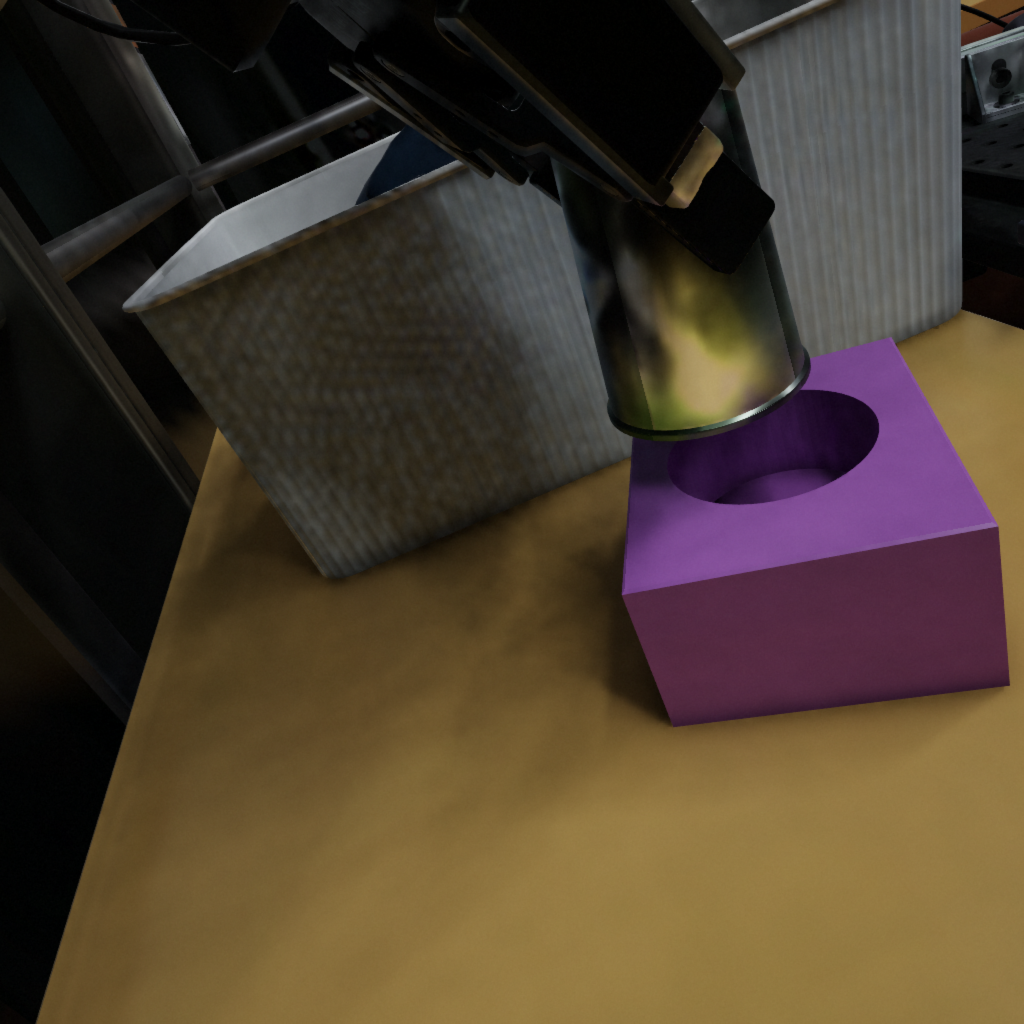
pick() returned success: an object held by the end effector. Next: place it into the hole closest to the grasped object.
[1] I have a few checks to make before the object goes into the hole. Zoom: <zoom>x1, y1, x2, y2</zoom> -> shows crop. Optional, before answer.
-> <zoom>410, 150, 950, 690</zoom>
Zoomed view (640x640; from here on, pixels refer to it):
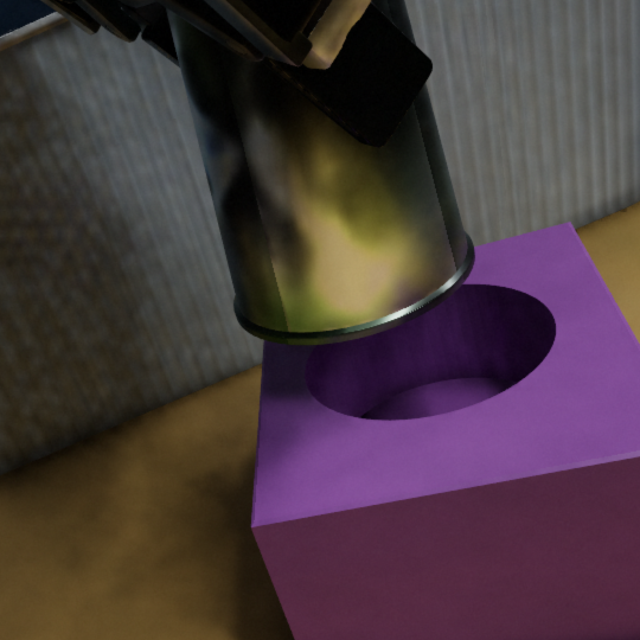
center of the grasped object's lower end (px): [349, 278]
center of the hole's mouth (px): [423, 347]
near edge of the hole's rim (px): [444, 413]
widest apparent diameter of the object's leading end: 247 px
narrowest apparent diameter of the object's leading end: 108 px
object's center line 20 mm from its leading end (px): [333, 214]
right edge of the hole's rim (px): [552, 314]
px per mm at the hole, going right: 3.8
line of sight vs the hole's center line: 59°
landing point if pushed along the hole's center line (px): [367, 343]

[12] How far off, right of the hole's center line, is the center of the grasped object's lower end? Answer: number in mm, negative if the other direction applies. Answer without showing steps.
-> -15

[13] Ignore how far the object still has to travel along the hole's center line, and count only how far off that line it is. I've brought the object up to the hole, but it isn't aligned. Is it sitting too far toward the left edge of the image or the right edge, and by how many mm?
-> The left edge, 15 mm

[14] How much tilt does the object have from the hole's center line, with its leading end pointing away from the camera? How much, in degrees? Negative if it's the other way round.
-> 1

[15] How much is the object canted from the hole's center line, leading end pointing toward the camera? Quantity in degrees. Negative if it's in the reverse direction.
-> -1

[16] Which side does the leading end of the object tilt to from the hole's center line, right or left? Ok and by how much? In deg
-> 1° left

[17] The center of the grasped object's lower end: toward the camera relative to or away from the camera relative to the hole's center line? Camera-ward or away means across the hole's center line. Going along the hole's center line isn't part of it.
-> away
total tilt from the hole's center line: 1°
